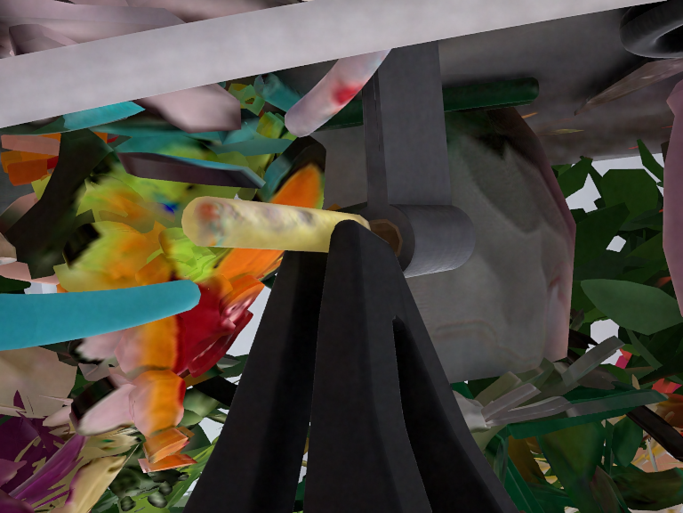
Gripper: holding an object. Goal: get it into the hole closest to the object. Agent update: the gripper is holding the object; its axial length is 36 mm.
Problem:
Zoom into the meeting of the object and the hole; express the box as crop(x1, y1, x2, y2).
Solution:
crop(180, 90, 450, 360)
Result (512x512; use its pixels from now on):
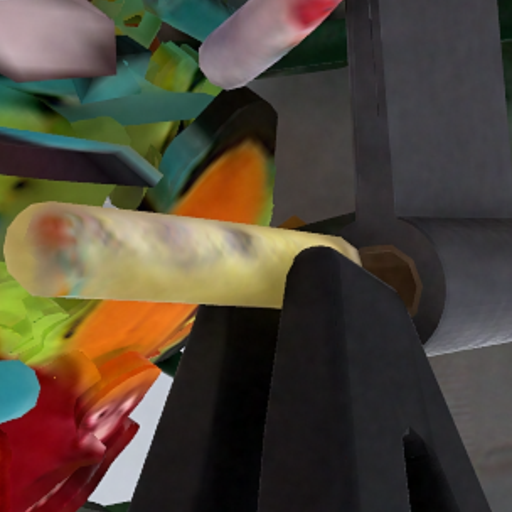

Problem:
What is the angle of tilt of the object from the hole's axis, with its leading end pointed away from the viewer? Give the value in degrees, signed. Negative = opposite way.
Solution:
-8

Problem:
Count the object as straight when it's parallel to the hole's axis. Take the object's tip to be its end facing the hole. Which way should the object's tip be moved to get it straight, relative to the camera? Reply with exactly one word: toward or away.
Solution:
away

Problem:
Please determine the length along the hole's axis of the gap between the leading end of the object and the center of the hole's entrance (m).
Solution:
0.0127 m

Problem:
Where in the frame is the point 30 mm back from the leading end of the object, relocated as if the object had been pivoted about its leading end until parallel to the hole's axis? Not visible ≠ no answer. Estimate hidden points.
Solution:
(136, 287)

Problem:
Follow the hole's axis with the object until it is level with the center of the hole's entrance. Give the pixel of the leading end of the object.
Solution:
(408, 271)

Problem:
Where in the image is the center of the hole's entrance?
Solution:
(378, 289)

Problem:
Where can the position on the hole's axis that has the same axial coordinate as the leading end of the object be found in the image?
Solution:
(312, 294)

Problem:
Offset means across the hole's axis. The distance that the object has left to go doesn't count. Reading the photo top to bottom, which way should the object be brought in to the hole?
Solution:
Toward the bottom

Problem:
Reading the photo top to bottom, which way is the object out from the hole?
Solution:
Toward the top

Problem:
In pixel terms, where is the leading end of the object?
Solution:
(344, 275)

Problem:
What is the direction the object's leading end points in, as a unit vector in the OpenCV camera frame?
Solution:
[0.60, 0.03, 0.80]

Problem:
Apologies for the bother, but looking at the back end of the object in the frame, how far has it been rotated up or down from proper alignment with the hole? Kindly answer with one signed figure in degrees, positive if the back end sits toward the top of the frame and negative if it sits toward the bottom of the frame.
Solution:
+5°

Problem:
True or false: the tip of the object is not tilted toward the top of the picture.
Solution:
True

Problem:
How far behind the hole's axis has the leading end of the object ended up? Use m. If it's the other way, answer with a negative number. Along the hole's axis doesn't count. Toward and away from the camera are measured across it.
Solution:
-0.0032

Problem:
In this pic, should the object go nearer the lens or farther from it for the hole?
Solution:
Farther
